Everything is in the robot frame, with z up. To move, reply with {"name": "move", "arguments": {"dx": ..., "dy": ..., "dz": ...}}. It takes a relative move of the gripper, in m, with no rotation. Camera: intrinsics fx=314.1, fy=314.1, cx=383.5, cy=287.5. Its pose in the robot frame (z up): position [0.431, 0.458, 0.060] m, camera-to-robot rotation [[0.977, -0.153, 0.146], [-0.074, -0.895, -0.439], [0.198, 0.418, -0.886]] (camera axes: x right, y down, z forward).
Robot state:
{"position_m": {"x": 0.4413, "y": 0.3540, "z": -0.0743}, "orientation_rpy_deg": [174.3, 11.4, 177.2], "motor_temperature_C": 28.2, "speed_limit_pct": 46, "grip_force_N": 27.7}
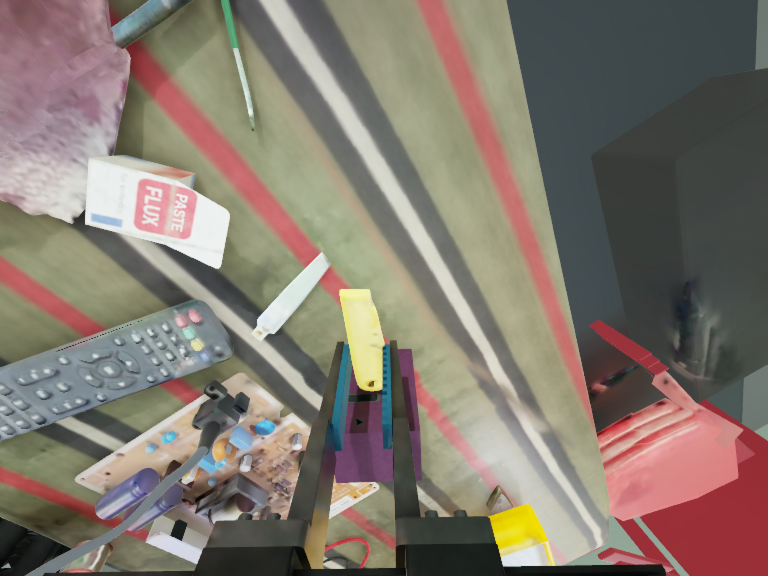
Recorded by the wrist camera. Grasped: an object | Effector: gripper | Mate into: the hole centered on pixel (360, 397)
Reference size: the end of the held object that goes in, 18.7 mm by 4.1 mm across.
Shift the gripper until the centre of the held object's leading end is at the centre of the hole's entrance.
{"name": "move", "arguments": {"dx": -0.0086, "dy": -0.0065, "dz": -0.0012}}
